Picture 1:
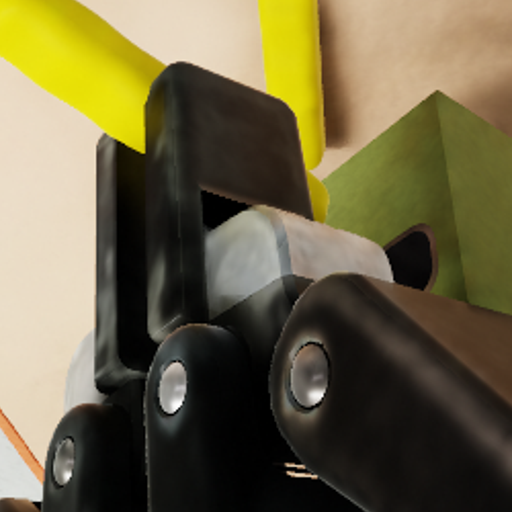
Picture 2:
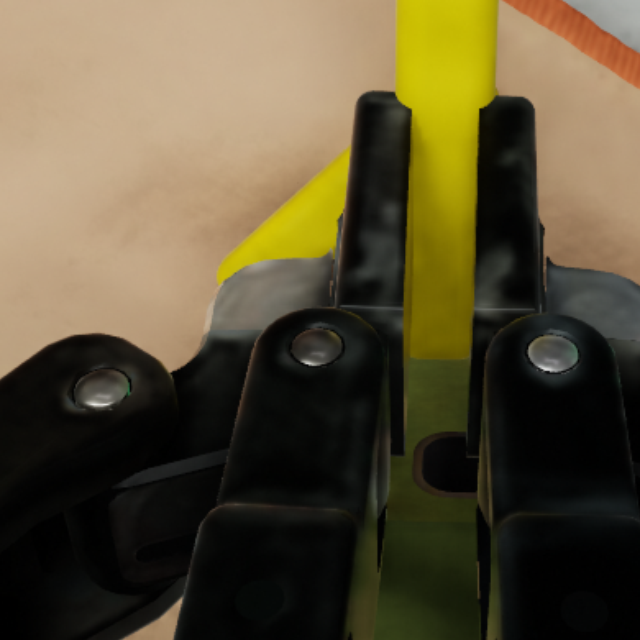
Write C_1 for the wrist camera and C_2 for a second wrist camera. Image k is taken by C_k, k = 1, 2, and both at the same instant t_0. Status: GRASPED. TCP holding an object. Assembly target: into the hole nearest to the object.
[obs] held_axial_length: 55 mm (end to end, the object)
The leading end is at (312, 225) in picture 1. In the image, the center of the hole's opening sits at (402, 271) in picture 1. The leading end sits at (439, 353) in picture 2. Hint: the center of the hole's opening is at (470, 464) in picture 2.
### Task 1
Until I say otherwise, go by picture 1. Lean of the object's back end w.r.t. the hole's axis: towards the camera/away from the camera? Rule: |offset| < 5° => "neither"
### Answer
Away
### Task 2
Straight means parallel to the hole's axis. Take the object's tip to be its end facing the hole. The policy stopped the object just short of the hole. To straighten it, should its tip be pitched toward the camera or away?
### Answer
Its tip should be pitched away from the camera.
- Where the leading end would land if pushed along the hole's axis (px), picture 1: (380, 261)
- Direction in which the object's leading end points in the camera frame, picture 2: [-0.04, 0.95, 0.32]
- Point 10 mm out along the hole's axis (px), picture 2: (473, 397)
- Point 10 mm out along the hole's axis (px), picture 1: (351, 244)
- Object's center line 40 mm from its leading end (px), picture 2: (446, 26)
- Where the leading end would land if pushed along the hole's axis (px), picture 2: (437, 443)
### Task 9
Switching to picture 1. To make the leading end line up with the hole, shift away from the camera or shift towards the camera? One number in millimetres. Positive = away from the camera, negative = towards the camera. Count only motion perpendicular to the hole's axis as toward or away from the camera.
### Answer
-6.0
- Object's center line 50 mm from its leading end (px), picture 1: (27, 21)
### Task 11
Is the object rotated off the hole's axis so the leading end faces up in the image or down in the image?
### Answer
Down
